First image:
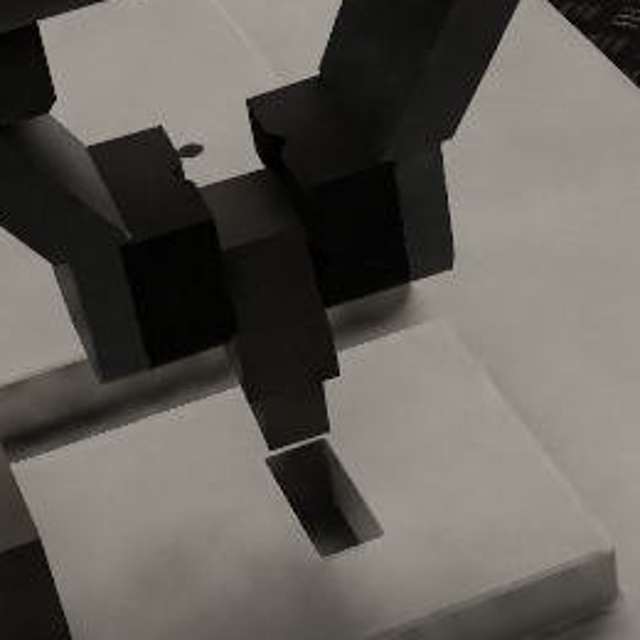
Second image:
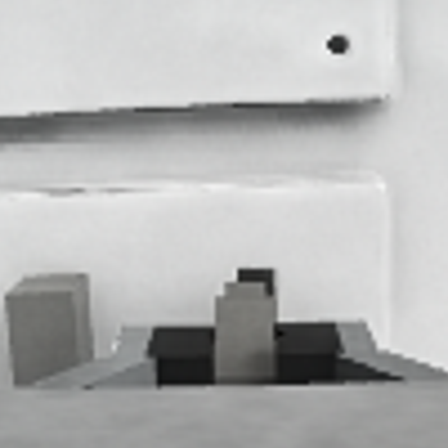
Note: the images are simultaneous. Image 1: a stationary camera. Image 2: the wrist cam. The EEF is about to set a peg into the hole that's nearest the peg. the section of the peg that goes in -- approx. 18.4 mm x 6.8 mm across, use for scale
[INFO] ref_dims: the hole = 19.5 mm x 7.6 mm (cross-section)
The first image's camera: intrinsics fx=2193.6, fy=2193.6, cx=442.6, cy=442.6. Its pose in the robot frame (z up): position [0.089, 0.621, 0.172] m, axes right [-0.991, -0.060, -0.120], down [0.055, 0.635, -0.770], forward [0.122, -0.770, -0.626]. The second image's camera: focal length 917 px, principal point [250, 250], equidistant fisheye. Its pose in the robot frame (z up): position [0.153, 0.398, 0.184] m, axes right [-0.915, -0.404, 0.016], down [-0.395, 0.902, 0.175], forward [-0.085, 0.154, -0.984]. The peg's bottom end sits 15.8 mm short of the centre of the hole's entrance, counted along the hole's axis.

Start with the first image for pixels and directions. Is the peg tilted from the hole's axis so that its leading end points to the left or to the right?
Left

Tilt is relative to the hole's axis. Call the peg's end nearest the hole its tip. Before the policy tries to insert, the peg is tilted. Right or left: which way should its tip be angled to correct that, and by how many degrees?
Right, 2 degrees

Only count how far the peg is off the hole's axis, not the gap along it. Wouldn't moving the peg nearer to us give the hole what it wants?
Yes

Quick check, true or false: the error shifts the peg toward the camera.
False

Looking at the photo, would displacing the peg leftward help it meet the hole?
No

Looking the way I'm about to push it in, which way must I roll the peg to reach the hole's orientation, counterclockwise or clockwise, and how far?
Counterclockwise, 3°.

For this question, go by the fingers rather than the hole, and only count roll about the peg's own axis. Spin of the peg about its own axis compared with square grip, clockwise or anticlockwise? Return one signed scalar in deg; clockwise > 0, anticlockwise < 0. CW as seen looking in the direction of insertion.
2

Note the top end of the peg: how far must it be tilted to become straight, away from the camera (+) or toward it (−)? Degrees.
10°

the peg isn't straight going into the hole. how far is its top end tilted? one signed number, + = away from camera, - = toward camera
-10°
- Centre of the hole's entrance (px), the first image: [322, 495]
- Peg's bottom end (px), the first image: [273, 382]
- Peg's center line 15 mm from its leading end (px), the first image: [256, 284]
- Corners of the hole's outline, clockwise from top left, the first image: [262, 458], [324, 437], [385, 534], [320, 558]
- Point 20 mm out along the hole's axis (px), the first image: [293, 353]
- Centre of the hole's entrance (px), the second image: [257, 318]
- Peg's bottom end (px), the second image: [244, 331]
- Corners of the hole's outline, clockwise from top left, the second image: [235, 268], [275, 267], [278, 366], [239, 368]
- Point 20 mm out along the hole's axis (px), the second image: [259, 347]
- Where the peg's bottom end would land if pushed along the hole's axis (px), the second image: [244, 309]
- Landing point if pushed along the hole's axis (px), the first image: [297, 493]
